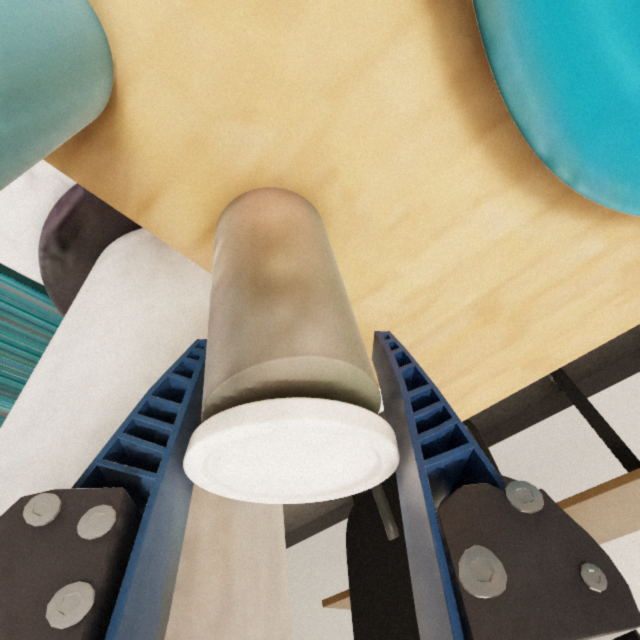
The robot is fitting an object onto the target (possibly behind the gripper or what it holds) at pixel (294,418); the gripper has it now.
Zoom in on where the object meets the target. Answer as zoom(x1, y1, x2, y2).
zoom(180, 280, 480, 580)
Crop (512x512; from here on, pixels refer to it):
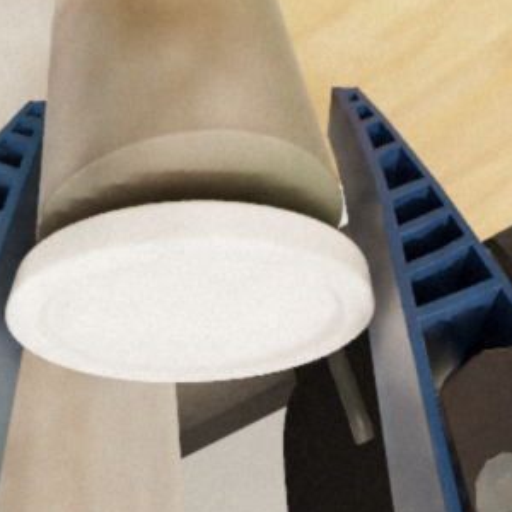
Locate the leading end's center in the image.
(194, 286)
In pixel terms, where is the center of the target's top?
(196, 236)
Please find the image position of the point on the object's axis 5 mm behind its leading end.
(194, 328)
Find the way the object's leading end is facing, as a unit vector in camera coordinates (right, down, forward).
[-0.04, -0.74, 0.67]
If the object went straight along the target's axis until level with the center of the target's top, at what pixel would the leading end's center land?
(189, 246)
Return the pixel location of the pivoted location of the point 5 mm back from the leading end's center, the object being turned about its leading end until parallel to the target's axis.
(199, 325)
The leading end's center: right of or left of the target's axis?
Left
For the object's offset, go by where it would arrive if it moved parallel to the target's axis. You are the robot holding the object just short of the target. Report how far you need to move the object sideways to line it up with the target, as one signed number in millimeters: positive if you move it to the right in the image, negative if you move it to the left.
+1.0 mm
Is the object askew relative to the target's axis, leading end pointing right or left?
Right
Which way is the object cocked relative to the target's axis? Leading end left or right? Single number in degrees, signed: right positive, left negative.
7
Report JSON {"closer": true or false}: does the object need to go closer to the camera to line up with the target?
{"closer": true}
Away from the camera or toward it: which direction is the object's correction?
Toward the camera.
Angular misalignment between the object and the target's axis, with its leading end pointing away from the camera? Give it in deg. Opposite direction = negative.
-6
